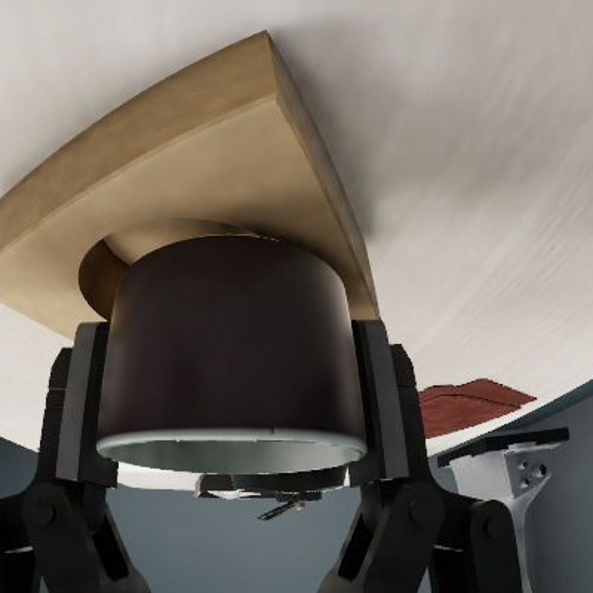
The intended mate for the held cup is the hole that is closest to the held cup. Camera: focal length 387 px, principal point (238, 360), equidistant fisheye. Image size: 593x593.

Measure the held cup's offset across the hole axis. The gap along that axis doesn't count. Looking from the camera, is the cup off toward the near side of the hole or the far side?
Near side
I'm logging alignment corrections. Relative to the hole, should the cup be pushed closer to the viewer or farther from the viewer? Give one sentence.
It should be pushed farther from the viewer.
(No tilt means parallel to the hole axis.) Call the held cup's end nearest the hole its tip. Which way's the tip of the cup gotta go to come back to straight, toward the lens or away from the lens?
Away
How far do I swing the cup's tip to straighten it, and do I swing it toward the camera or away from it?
2°, away from the camera
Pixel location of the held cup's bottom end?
(230, 300)
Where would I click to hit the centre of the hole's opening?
(188, 296)
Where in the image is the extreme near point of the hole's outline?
(186, 217)
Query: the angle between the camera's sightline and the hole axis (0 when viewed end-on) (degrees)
58°
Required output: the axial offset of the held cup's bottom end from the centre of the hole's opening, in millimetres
2.9 mm
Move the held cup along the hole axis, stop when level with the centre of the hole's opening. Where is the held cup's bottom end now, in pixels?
(231, 291)
